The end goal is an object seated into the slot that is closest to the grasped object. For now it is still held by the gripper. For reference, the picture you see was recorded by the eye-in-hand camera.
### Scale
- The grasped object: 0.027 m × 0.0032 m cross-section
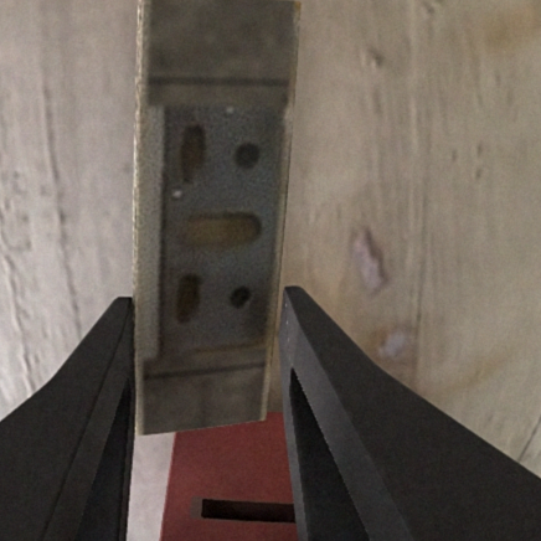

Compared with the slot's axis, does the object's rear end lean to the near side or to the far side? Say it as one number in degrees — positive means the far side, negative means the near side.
1
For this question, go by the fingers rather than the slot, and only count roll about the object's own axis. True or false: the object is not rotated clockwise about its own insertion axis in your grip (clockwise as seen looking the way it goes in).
True
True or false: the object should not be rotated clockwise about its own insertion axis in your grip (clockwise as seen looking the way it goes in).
False
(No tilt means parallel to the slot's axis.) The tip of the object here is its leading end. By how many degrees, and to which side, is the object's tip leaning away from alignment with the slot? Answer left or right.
2 degrees, right
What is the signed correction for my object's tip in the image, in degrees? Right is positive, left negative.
-2°
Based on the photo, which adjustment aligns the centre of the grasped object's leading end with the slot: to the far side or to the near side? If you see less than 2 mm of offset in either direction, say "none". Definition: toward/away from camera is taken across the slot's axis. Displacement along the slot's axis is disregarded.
Near side
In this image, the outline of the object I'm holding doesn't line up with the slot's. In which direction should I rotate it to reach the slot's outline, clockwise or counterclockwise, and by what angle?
Clockwise, 18°.
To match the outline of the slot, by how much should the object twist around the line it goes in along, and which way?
Clockwise, 18°.
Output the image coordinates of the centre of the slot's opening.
(273, 512)
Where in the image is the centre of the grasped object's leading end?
(200, 424)
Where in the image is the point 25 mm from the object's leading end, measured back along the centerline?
(206, 316)
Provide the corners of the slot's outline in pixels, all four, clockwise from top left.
(202, 498), (342, 504), (346, 524), (200, 517)
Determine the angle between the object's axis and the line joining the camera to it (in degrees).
53 degrees
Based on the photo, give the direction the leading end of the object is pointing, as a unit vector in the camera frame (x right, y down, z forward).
[-0.05, 0.97, 0.26]
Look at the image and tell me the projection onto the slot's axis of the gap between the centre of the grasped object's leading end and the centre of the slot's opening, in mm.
15.6 mm
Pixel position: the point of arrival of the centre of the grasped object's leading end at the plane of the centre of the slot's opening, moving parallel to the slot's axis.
(196, 480)
